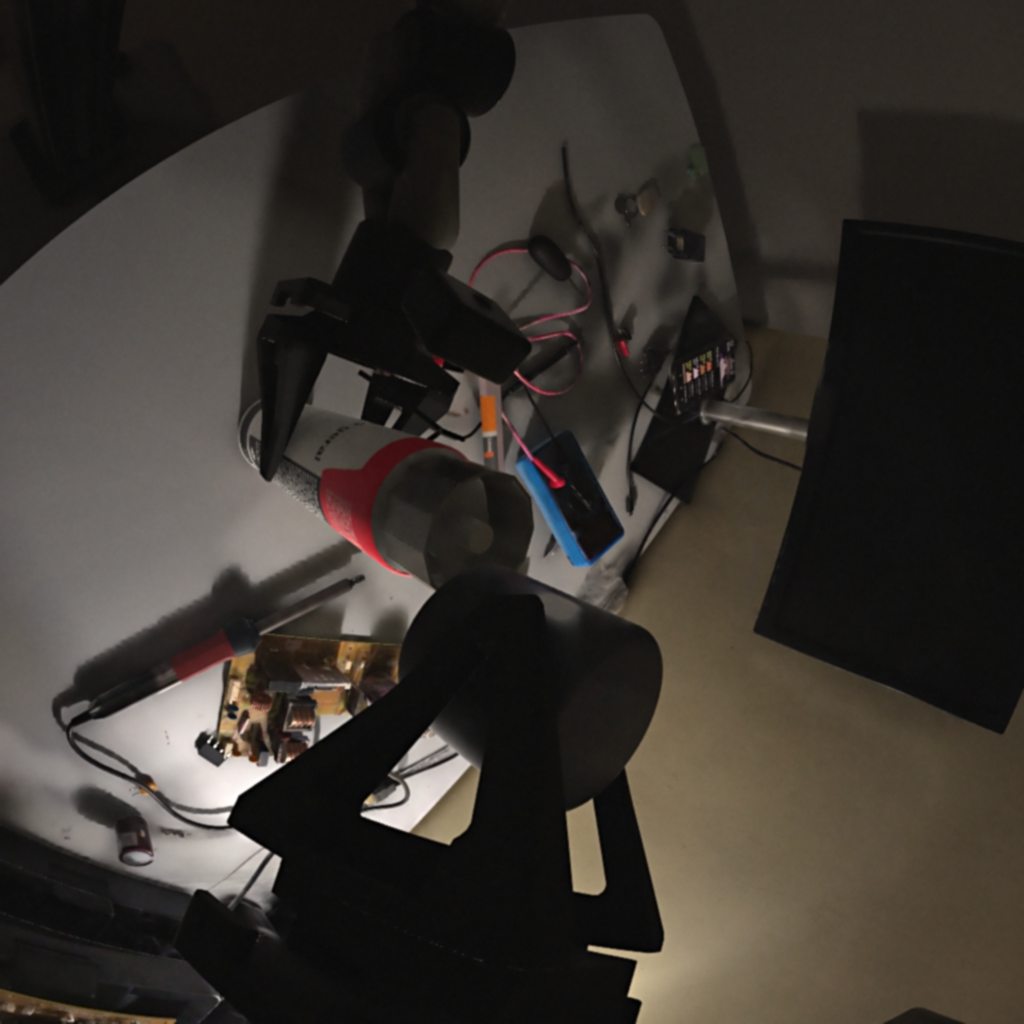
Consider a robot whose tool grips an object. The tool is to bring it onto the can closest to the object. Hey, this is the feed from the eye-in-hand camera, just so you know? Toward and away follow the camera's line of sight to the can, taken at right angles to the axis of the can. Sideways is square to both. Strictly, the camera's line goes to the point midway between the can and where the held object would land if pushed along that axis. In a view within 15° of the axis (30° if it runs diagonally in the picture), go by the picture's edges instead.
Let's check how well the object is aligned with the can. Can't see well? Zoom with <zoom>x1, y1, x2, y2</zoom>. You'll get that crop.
<zoom>210, 430, 640, 860</zoom>
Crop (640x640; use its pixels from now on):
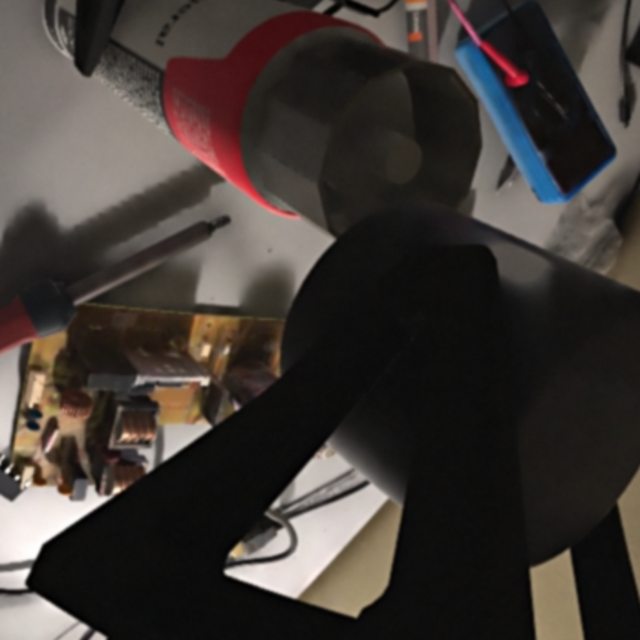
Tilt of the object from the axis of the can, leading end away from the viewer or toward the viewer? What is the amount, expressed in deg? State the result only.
2.7 deg away
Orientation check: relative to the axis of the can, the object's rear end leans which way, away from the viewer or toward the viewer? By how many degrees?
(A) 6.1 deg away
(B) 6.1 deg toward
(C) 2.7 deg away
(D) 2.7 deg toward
D
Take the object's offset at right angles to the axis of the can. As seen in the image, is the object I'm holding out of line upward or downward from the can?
downward
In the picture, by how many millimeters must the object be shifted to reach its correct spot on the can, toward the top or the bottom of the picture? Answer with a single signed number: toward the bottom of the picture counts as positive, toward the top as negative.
-31 mm
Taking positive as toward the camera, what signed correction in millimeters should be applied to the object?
-1 mm
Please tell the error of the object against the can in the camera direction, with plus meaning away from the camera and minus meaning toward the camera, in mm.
-1 mm
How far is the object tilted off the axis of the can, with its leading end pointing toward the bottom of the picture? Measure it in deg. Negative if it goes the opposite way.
+2.6
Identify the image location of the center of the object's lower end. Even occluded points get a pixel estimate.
(395, 328)
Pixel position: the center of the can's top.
(407, 163)
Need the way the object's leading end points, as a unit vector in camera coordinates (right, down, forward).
[-0.67, -0.21, 0.72]
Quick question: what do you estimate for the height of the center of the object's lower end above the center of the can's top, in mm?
22
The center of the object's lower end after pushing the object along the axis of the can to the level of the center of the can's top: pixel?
(332, 282)
